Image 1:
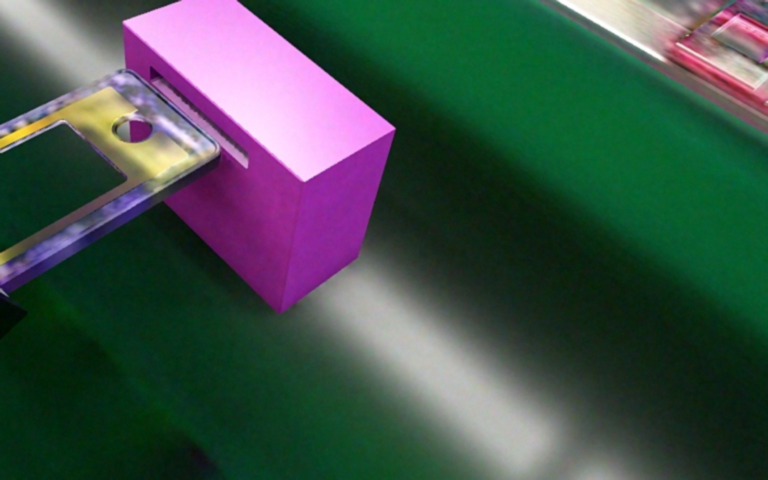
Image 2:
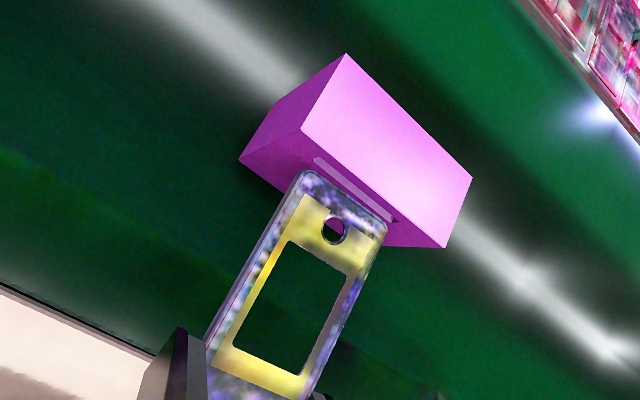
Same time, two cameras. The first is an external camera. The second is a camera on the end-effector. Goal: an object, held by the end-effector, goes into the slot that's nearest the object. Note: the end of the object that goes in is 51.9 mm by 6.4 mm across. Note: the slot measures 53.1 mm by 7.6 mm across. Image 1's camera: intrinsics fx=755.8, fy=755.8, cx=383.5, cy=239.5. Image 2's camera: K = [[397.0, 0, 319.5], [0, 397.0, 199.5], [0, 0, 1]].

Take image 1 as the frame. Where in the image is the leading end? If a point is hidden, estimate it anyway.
(176, 111)

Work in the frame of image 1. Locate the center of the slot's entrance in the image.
(197, 116)

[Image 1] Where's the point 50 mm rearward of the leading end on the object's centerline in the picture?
(43, 183)

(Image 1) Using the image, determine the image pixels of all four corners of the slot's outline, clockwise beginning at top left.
(149, 64), (249, 153), (247, 169), (150, 81)

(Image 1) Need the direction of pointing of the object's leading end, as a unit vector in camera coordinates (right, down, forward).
[0.66, -0.53, 0.54]

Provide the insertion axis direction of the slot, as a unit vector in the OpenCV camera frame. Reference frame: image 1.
[0.67, -0.47, 0.57]

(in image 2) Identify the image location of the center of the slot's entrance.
(357, 192)

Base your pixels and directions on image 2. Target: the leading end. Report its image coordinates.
(348, 196)

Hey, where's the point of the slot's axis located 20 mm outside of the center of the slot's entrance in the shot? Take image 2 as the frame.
(338, 228)

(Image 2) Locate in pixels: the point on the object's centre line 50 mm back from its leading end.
(296, 298)

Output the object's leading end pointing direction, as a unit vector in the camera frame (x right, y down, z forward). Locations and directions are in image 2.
[0.45, -0.85, 0.28]

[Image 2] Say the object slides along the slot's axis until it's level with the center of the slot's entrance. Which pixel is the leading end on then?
(353, 186)

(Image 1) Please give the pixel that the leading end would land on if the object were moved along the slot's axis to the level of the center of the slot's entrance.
(190, 105)

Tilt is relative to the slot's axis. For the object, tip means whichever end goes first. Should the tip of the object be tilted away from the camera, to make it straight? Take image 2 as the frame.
Yes

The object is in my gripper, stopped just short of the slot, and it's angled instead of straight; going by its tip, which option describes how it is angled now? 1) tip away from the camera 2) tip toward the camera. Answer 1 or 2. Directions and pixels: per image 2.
2

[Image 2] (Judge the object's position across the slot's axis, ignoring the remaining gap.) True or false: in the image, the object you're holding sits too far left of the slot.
True

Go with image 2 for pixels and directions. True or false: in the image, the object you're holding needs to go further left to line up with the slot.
False

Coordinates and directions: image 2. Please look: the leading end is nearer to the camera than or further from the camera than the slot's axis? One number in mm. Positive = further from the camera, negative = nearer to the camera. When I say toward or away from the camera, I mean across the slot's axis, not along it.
-3.4

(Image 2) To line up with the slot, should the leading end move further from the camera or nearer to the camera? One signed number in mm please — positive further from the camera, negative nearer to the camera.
3.4
